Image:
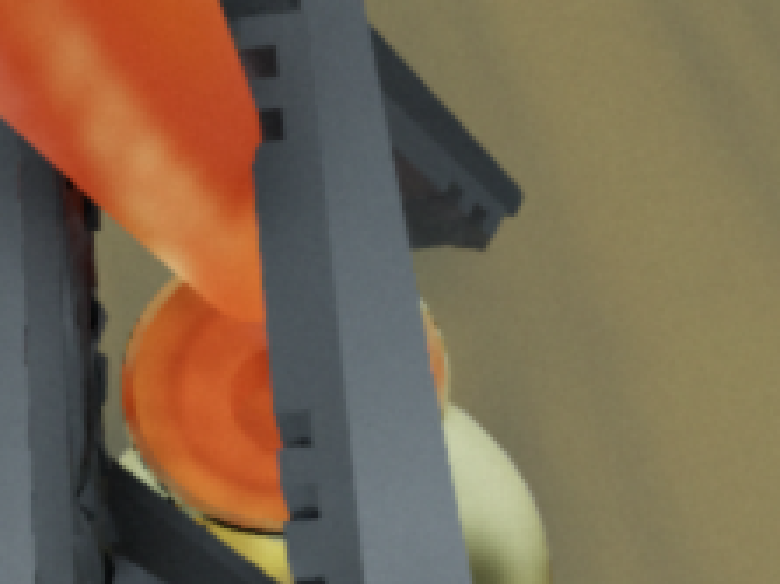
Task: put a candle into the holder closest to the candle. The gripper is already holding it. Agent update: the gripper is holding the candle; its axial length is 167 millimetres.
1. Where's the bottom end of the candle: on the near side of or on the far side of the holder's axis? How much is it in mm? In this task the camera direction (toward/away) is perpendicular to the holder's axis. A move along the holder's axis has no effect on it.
11.1 mm to the far side
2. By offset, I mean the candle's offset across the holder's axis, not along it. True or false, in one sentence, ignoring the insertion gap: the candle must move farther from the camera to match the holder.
False, it must not move farther from the camera.
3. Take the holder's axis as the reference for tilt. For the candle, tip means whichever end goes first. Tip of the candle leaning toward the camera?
No
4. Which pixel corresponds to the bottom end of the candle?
[252, 268]
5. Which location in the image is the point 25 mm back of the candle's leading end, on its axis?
[236, 244]
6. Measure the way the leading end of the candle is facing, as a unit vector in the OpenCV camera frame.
[0.09, 0.06, 0.99]
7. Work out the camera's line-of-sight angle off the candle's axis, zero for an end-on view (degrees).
6
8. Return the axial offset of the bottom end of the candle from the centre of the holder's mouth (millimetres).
4.5
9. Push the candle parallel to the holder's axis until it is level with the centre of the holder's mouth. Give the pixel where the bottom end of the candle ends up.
[255, 287]
